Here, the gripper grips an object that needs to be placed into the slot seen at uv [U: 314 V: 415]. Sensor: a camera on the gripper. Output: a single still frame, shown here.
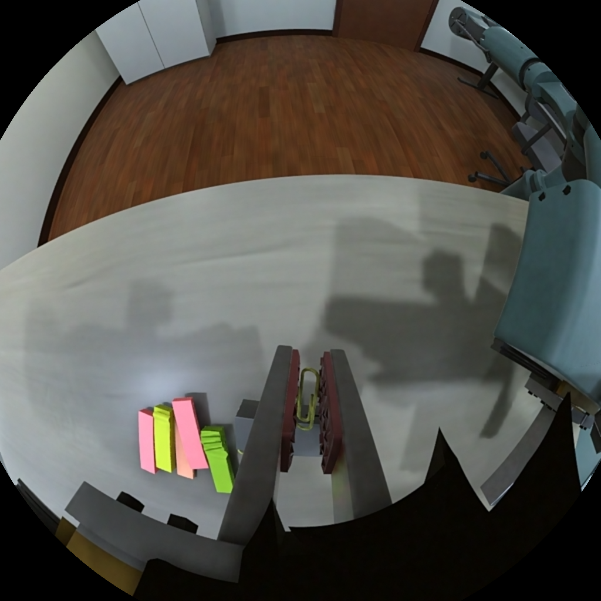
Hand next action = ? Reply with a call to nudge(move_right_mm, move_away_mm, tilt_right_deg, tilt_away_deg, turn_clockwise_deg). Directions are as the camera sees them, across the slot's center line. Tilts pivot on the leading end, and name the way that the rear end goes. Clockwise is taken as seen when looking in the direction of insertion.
nudge(4.7, 16.2, -1, 14, -26)
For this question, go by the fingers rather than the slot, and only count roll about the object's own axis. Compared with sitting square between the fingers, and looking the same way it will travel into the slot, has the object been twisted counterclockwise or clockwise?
clockwise
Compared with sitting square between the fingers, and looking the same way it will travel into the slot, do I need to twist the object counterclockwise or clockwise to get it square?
counterclockwise
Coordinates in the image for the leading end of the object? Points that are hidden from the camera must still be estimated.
[302, 428]
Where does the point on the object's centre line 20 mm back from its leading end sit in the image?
[306, 395]
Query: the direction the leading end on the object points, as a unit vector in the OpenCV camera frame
[-0.07, 0.94, 0.32]
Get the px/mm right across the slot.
2.0
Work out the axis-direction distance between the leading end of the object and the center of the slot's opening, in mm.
2.6
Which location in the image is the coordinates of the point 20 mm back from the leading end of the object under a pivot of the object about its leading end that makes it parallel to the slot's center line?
[306, 388]
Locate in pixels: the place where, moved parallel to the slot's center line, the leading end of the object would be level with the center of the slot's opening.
[301, 433]
